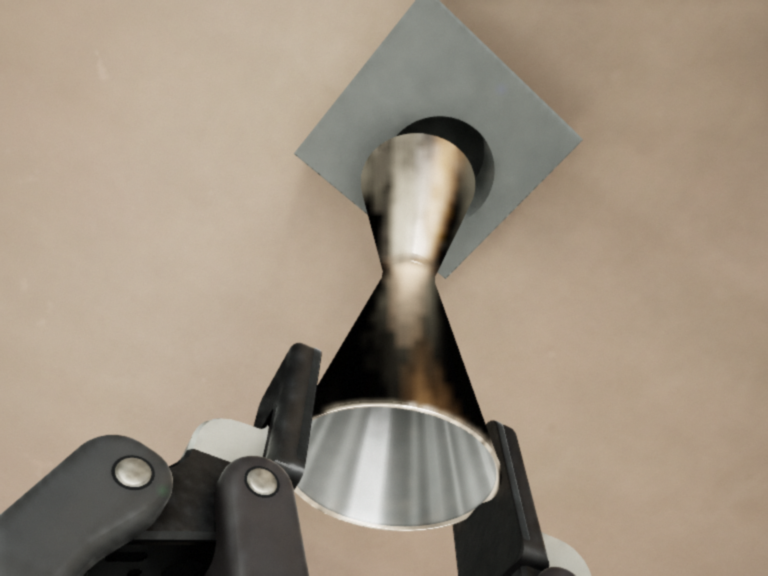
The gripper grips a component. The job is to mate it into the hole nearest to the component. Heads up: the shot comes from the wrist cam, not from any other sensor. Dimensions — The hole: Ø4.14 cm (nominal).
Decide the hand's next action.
Swing the component's back end 3° right and 17° up in the image, pivoting on its leading end. Move the component 7.6 mm right. Then push it straight in.
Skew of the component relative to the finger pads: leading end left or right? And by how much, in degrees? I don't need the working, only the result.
0°
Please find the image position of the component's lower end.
(417, 184)
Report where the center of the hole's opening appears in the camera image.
(438, 173)
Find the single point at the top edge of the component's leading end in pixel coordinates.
(418, 132)
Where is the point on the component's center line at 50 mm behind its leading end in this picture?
(408, 276)
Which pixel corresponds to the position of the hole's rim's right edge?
(494, 174)
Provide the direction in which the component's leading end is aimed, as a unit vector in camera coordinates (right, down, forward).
[0.09, -0.65, 0.75]
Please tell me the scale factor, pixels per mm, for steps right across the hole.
2.7
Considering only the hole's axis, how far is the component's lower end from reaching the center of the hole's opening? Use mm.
Unclear from nearly end-on: about 0 to 23 mm. A look from the side would settle it.
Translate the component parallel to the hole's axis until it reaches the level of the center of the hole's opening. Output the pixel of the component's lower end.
(417, 174)
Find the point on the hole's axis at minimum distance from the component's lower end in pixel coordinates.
(439, 184)
